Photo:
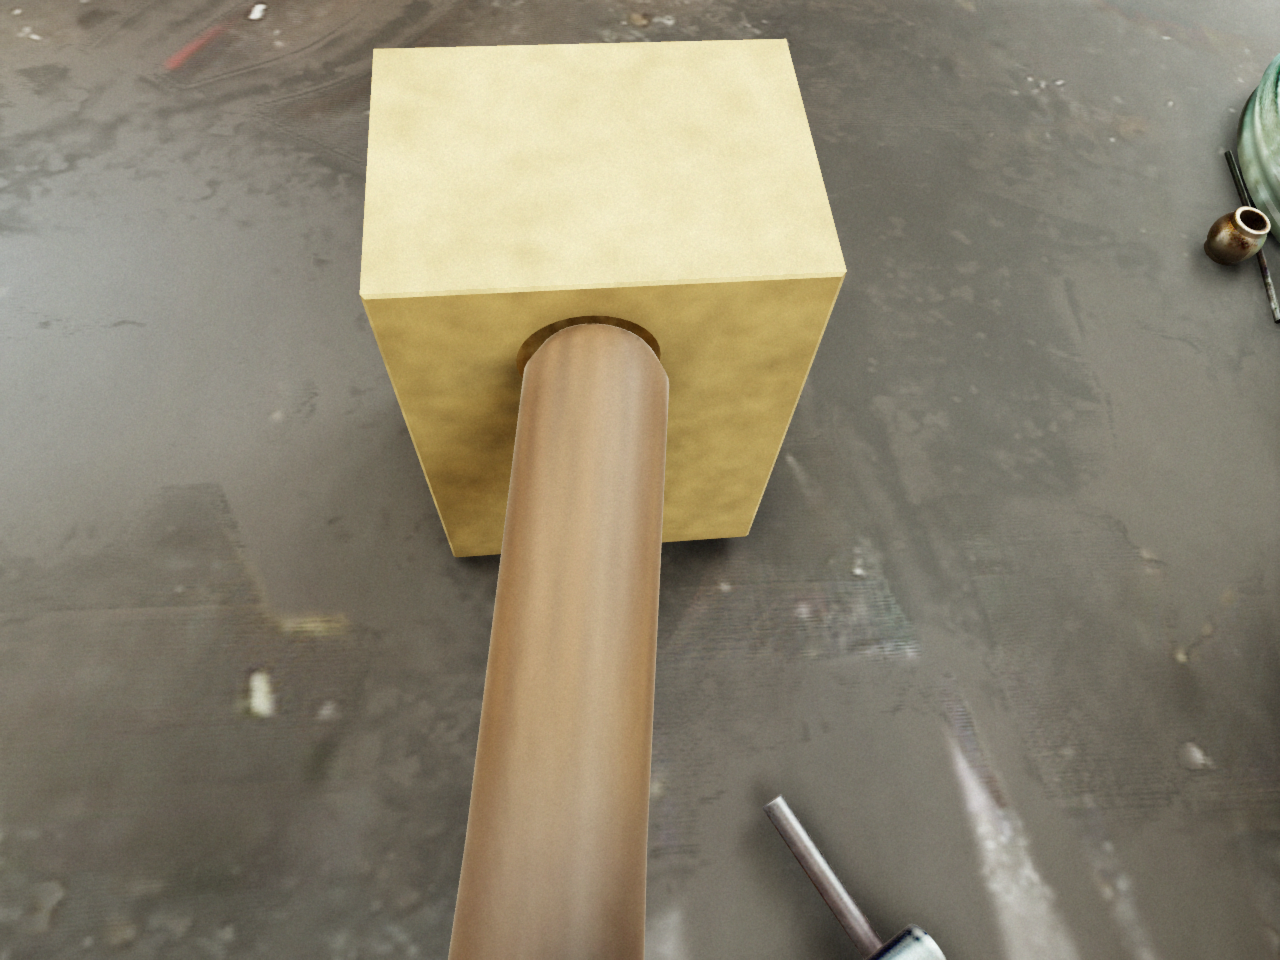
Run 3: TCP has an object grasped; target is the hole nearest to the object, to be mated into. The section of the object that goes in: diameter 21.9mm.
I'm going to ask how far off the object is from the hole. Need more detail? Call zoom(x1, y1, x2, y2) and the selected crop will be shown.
zoom(190, 80, 980, 870)
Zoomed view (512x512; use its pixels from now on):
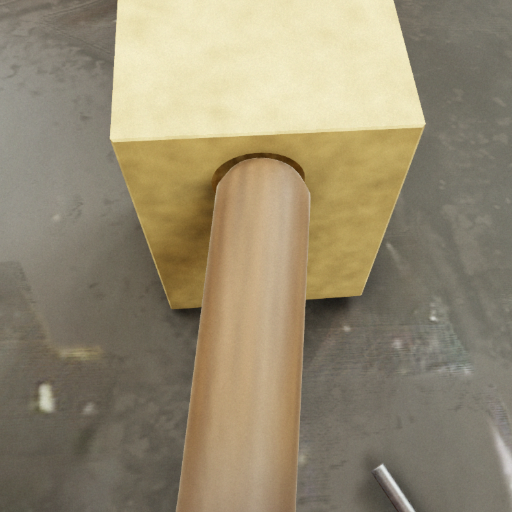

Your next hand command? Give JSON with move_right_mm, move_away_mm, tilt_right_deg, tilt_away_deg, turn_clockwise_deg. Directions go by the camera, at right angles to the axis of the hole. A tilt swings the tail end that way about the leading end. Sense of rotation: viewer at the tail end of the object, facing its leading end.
{"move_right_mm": -1.6, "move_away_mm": 3.9, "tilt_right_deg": 8, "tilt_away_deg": 1, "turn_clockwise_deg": 0}
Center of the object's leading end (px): [264, 179]
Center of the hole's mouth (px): [258, 181]
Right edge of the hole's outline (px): [305, 177]
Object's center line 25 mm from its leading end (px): [256, 272]
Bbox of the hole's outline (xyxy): [211, 152, 305, 207]
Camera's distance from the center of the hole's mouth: 14.3 cm
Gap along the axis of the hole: 2 mm
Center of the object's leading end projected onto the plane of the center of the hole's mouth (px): [264, 171]
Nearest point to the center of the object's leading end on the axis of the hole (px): [259, 188]
